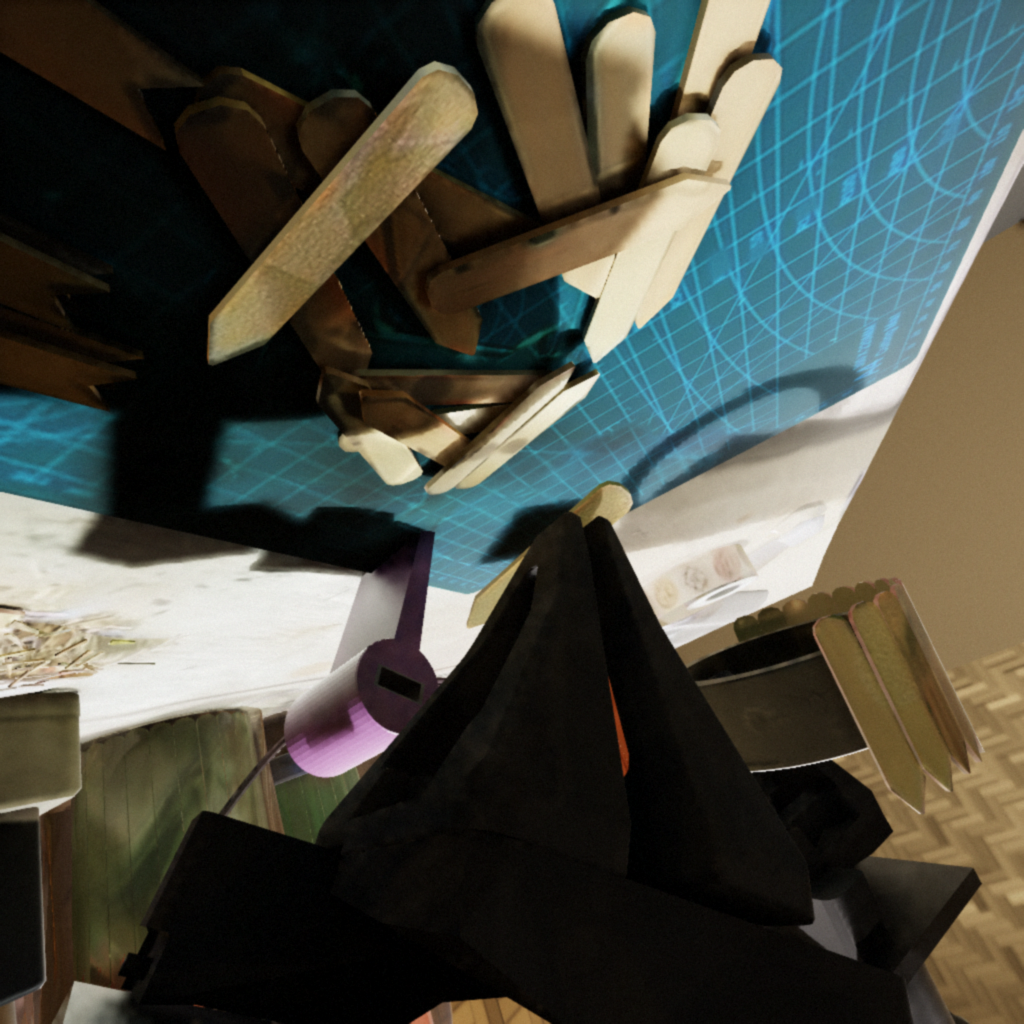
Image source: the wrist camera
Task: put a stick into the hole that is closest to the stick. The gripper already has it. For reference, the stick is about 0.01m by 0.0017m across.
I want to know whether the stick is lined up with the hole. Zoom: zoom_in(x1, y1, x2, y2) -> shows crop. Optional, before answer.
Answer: zoom_in(340, 580, 560, 800)
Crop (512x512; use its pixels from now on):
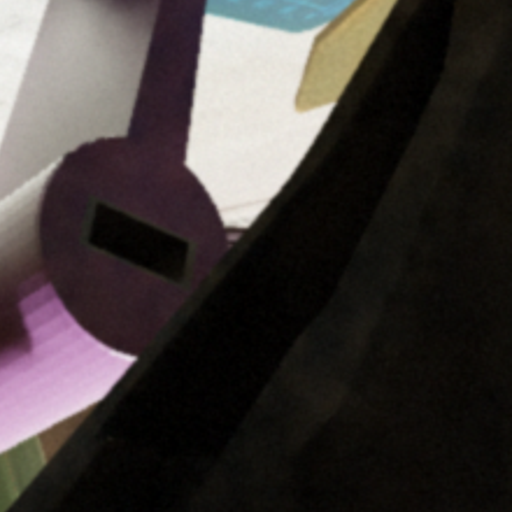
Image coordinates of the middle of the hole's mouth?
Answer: (140, 243)
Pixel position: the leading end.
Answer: (297, 107)
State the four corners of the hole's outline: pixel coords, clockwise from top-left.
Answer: (97, 201), (188, 243), (182, 284), (88, 243)
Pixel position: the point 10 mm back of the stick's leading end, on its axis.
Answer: (353, 57)
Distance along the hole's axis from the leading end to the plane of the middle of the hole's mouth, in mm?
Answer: 30.8 mm
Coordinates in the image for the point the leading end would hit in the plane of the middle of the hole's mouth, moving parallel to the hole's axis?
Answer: (144, 206)
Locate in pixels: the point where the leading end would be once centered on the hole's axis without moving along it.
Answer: (295, 145)
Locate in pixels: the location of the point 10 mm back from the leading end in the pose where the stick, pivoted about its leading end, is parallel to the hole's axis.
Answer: (353, 70)
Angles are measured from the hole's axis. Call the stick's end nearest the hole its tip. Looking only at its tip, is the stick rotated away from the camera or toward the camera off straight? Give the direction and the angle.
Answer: Toward the camera, 8.2°
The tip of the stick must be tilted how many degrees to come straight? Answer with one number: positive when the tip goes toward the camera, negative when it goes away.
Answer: -8.2°
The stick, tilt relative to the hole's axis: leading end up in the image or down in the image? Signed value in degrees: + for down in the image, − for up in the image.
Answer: 7.1
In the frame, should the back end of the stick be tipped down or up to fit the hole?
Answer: down
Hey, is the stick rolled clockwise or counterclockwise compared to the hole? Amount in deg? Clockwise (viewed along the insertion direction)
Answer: 1.6° clockwise
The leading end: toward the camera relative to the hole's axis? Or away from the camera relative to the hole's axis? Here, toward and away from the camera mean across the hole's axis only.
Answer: away
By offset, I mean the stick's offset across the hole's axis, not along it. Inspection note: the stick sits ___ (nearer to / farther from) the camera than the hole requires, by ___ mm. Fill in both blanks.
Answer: Farther from, 3.5 mm
